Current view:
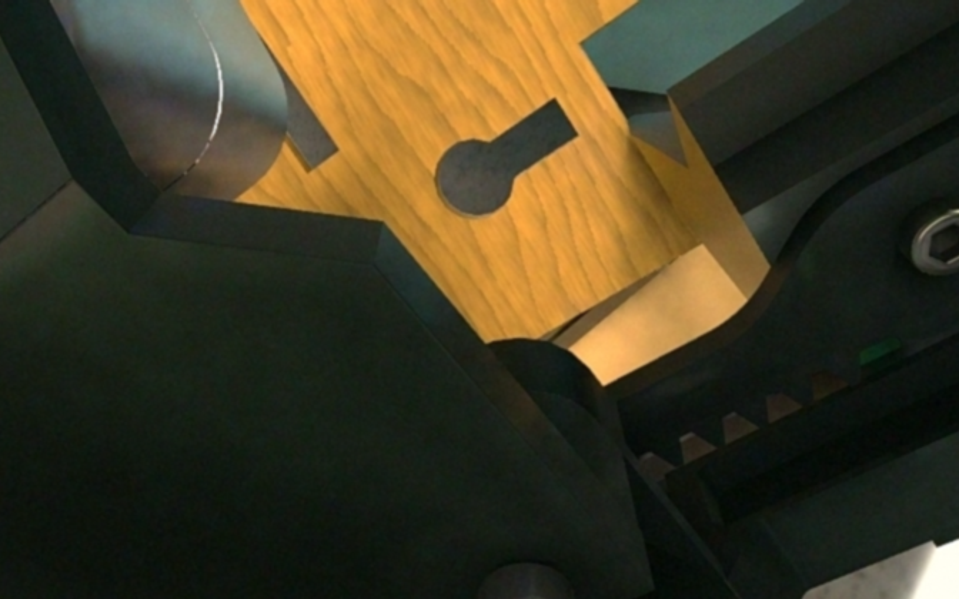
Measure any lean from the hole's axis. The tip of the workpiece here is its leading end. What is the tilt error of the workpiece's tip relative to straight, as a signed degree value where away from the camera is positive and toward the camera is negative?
+2°

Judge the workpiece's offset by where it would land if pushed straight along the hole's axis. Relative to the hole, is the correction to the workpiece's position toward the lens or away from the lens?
Away from the lens

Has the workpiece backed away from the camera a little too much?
No

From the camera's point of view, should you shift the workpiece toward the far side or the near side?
The far side

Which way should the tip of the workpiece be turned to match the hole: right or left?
Right
